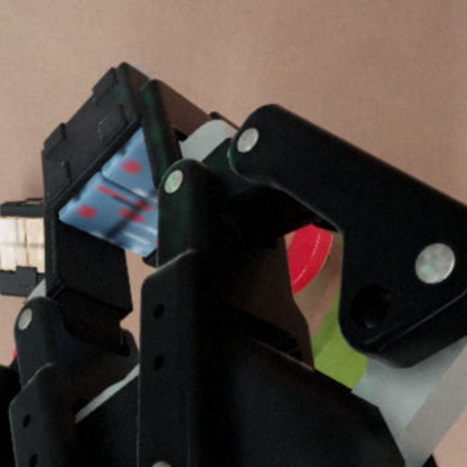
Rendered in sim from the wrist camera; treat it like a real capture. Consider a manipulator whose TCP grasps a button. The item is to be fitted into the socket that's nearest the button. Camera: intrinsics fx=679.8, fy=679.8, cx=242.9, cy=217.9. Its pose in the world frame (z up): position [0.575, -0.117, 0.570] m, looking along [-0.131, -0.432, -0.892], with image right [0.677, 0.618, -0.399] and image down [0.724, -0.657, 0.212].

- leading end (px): x=288, y=245
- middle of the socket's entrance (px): x=284, y=300
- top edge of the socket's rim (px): x=319, y=243
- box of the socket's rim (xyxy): [244, 242, 330, 362]
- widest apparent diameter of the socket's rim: 133 px
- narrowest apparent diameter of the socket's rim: 63 px
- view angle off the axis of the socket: 62.1°
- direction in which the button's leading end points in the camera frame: [0.67, 0.37, 0.64]
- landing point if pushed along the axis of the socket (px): x=309, y=259
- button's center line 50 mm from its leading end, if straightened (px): x=160, y=163

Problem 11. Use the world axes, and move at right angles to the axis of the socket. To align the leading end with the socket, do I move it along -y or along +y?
-y

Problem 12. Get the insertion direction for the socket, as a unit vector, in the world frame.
[0.85, 0.00, -0.53]

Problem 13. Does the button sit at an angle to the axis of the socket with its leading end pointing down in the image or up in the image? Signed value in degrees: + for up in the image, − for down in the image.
+3.6

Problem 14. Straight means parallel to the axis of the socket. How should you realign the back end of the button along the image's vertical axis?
Tilt it up

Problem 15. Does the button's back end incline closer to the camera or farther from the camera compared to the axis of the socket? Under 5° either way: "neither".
closer

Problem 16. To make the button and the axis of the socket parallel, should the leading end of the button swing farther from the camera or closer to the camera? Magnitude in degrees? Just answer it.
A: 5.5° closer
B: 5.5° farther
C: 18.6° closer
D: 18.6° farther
C
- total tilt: 19.0°
